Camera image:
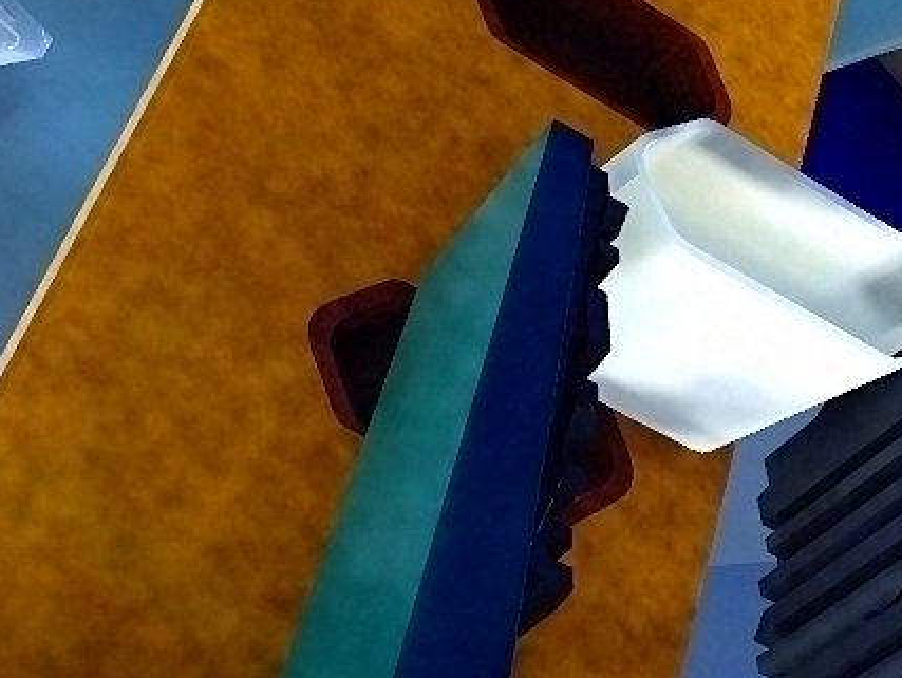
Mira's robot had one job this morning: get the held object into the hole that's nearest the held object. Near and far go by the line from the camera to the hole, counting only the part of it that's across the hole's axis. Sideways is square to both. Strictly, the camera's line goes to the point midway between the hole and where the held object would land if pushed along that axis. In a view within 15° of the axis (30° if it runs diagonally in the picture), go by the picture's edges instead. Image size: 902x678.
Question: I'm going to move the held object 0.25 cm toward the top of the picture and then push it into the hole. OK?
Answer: Yes. It's already straight, so go ahead.
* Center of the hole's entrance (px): (477, 404)
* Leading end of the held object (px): (619, 349)
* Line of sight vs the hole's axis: 31 degrees
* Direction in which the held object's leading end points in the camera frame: [-0.50, 0.36, 0.78]
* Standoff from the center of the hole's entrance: 2.97 cm
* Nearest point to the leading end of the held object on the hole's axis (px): (605, 330)
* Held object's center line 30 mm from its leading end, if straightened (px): (796, 252)
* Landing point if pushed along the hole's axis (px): (490, 420)
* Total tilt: 1 degree
